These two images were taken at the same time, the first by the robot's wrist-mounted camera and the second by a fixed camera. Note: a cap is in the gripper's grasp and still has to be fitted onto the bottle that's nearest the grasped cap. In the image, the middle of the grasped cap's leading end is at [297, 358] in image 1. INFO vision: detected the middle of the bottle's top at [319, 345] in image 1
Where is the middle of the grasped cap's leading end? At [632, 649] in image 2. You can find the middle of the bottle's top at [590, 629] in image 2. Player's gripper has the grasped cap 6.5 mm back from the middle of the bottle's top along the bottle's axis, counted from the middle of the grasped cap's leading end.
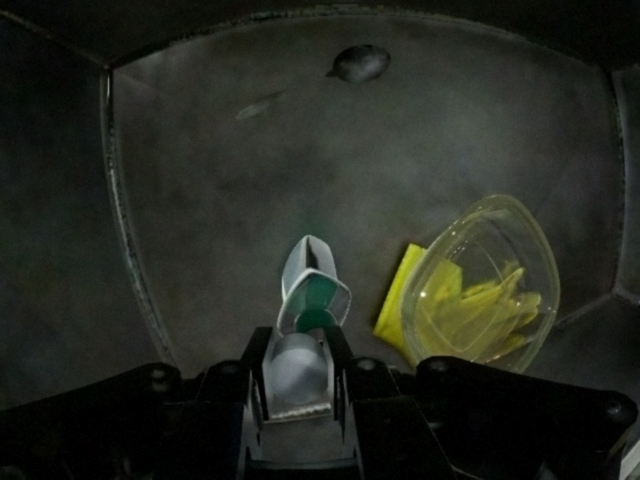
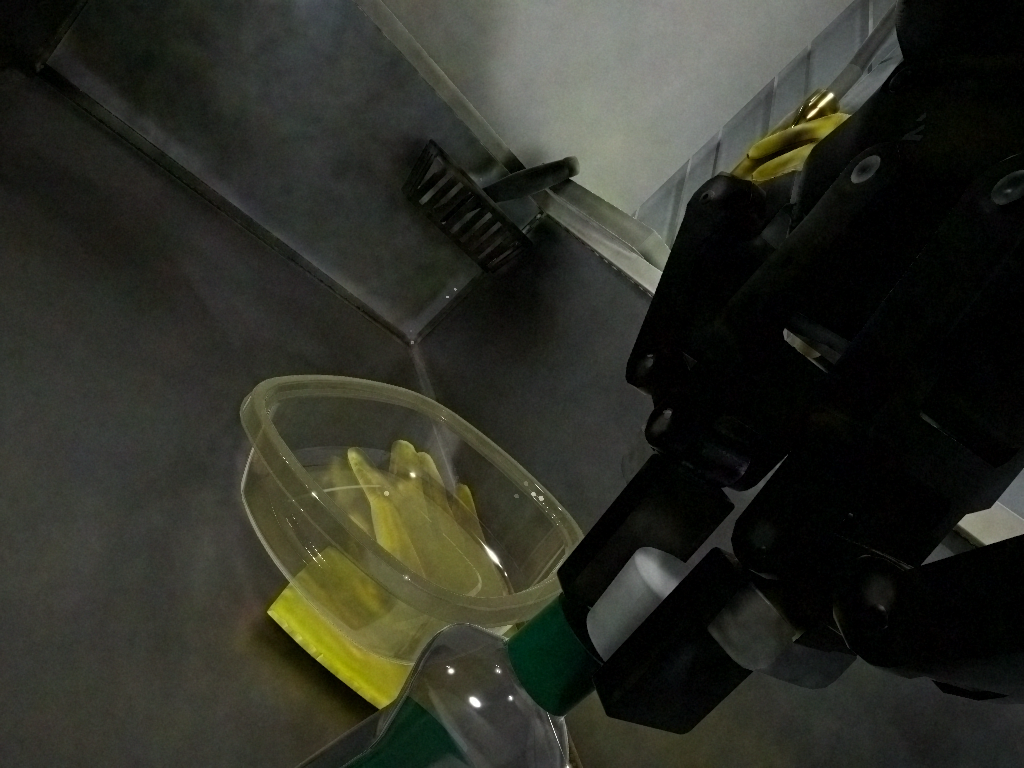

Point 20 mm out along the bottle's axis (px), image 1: [324, 374]
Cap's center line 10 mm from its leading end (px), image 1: [298, 368]
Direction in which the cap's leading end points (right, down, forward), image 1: [-0.09, 0.04, 0.99]
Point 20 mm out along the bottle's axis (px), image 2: [656, 573]
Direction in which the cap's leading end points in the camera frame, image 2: [-0.50, 0.82, 0.28]
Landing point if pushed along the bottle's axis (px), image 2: [609, 668]
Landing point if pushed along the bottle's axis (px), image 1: [297, 350]
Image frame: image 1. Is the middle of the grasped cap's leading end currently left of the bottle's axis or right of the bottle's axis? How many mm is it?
9.5 mm left
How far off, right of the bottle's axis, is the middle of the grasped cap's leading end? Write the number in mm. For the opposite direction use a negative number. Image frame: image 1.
-9.5
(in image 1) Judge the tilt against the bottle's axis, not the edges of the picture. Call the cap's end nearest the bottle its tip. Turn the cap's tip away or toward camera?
toward
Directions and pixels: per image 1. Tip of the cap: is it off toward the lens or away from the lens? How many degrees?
Away from the lens, 15°
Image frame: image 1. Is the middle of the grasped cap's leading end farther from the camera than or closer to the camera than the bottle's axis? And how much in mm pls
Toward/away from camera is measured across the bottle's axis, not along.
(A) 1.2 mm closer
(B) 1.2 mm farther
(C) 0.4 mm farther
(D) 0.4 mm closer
B
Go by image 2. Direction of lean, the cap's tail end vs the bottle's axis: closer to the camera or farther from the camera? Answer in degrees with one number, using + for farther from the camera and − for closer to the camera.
-12
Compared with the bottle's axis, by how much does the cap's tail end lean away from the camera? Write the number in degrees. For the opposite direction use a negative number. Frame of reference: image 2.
-12
